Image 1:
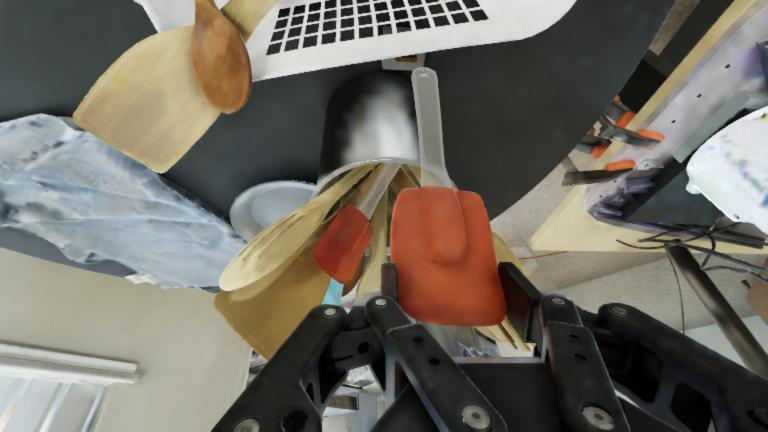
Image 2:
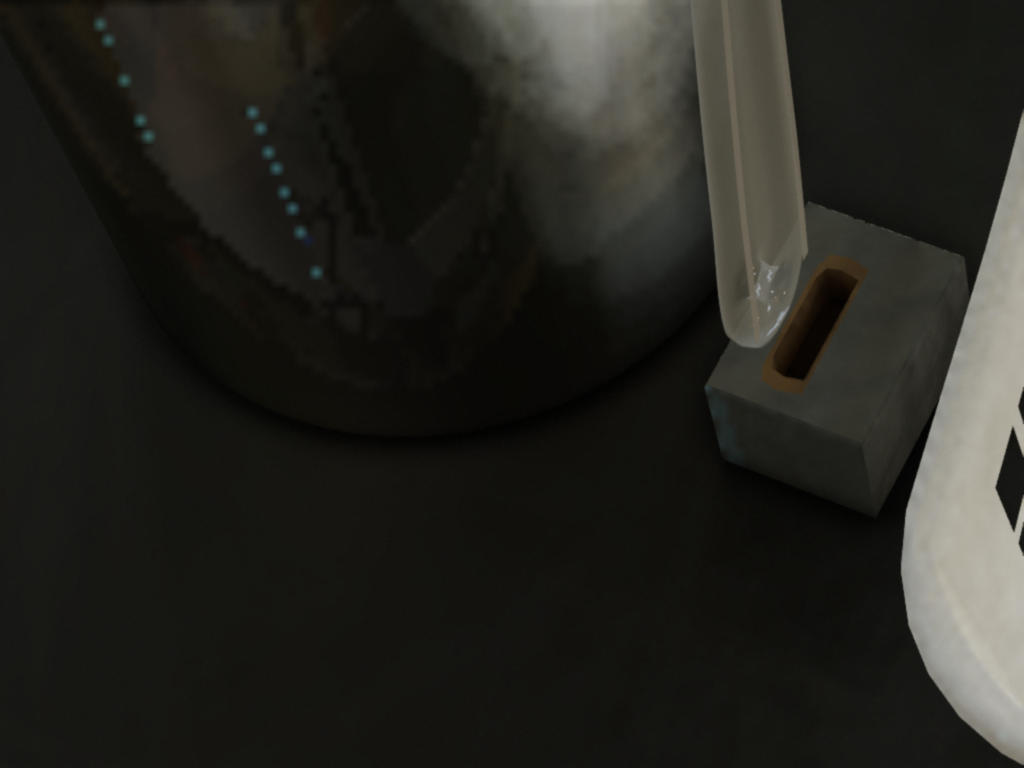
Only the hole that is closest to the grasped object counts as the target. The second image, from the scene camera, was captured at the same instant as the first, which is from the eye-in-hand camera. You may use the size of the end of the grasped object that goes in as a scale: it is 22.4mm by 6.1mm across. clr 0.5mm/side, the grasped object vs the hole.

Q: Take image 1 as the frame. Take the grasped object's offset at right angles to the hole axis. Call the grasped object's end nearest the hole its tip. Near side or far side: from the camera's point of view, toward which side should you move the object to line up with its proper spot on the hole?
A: Near side
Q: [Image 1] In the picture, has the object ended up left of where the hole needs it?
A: No
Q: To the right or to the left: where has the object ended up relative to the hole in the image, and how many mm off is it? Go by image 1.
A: To the right, 13.0 mm
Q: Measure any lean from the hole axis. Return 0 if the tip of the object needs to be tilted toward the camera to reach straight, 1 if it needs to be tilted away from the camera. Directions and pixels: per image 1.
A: 0
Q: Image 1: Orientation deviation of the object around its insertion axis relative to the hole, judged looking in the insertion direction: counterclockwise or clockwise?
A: counterclockwise
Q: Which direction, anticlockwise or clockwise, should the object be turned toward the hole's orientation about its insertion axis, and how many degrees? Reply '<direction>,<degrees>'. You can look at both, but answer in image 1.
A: clockwise,2
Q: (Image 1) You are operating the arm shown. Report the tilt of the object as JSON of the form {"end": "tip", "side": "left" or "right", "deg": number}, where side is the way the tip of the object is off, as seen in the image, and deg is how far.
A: {"end": "tip", "side": "right", "deg": 4}
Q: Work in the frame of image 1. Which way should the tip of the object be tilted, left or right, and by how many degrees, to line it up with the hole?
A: Left, 4 degrees
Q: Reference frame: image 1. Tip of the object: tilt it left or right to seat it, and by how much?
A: Left by 4°
